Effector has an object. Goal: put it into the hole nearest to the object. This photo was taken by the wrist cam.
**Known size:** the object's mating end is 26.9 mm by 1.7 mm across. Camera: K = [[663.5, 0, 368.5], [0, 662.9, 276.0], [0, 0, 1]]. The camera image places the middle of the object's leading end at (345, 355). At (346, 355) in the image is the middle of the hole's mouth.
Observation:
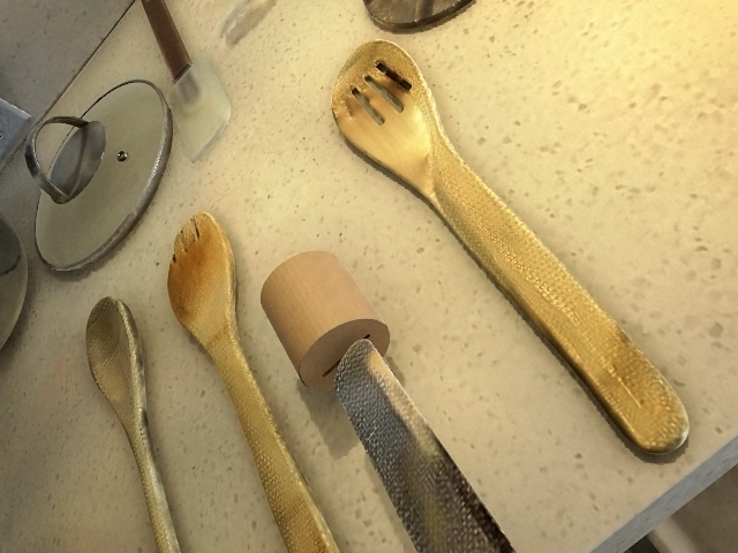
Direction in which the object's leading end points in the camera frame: [-0.34, -0.39, 0.85]
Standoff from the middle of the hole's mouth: 3 mm
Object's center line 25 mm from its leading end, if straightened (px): (372, 399)
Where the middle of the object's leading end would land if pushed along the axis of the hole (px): (341, 349)

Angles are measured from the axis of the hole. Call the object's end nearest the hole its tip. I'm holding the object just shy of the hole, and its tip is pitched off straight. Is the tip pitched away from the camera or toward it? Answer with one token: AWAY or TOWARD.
AWAY

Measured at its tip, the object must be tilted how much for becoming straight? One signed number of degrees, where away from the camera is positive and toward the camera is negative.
-19.3°

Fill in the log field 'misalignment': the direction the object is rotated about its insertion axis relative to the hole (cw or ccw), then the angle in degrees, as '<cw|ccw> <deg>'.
ccw 12.6

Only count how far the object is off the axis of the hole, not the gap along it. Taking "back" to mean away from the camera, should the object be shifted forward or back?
back

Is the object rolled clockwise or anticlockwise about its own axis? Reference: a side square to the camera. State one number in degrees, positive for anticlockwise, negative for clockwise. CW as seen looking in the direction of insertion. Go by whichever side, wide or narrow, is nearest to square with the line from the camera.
29.2
